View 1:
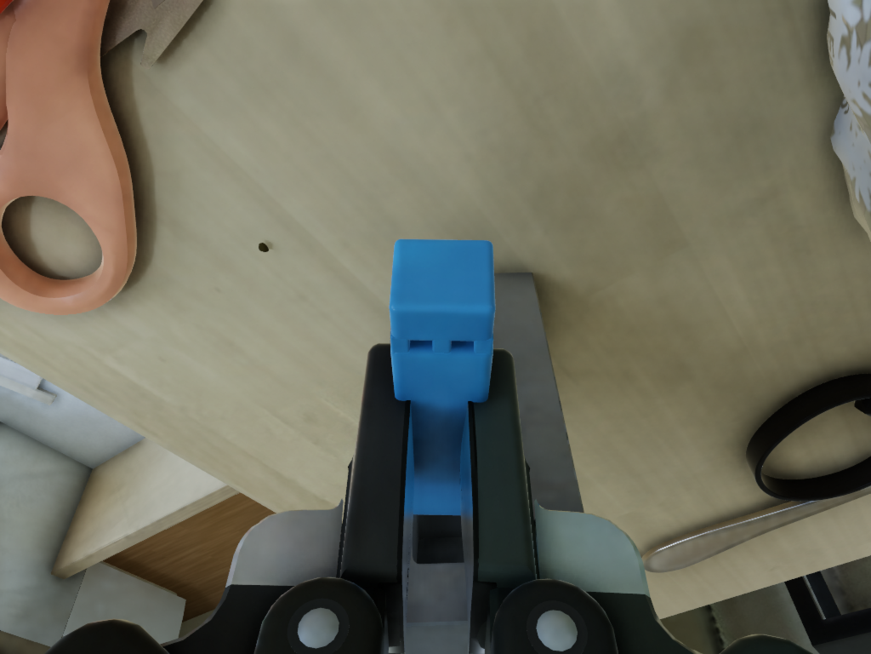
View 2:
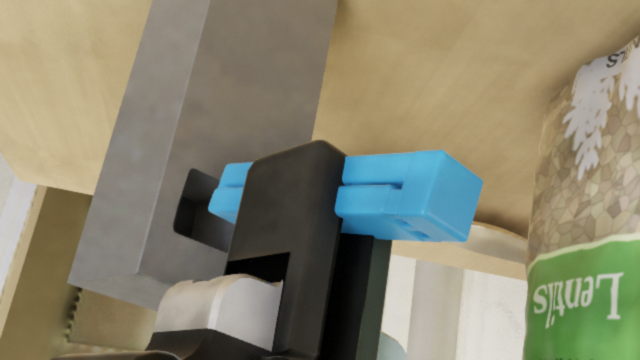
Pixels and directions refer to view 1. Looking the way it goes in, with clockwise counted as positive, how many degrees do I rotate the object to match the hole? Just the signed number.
-3

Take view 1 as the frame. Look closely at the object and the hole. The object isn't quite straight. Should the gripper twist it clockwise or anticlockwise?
anticlockwise

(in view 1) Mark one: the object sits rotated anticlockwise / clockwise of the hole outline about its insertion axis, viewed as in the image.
clockwise

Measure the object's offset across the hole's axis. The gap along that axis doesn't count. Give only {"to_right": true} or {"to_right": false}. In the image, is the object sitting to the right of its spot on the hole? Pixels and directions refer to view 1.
{"to_right": false}

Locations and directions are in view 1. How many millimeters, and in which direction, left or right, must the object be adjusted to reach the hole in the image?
2.7 mm, right

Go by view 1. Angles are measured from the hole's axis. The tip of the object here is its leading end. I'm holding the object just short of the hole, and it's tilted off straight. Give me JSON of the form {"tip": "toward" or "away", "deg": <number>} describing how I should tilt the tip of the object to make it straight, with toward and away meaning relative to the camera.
{"tip": "toward", "deg": 10}

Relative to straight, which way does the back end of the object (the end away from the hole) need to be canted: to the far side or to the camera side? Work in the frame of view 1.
Far side

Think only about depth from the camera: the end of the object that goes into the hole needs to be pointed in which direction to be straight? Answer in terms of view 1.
Toward the camera
